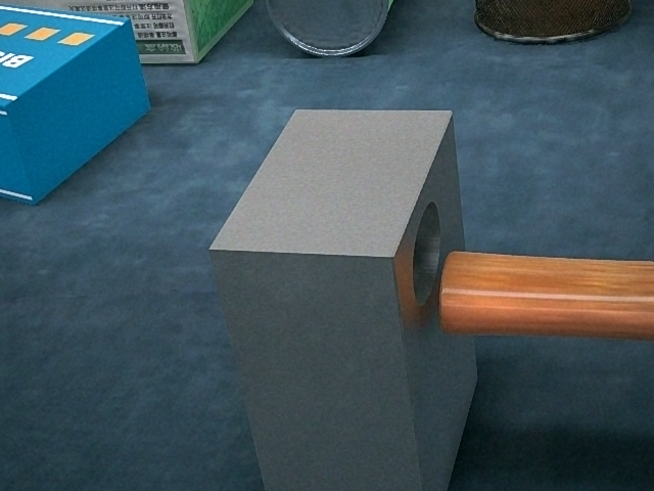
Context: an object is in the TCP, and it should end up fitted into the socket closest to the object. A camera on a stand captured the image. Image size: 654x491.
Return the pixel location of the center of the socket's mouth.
(427, 253)
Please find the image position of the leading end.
(444, 292)
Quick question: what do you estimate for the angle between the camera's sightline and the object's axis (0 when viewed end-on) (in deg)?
83.3 deg
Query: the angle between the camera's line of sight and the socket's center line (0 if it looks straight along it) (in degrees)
76.9 deg
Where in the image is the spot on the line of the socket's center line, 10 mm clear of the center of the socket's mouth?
(462, 255)
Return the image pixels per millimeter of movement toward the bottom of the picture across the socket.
3.6
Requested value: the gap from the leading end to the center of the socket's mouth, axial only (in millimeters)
4 mm
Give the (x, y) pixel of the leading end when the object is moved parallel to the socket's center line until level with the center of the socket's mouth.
(432, 292)
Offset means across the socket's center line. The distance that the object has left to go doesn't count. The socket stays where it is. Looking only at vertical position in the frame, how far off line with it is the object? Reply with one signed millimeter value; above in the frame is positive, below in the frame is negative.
-11 mm
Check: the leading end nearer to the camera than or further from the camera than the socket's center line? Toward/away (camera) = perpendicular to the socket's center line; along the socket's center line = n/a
further
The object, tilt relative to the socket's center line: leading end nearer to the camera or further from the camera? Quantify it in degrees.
nearer, 5.5 deg
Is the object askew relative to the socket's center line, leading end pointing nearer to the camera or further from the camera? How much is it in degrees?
nearer, 5.5 deg
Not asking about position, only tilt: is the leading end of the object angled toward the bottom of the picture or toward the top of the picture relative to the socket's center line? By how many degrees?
down, 0.9 deg
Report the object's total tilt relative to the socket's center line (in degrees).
5.6 deg
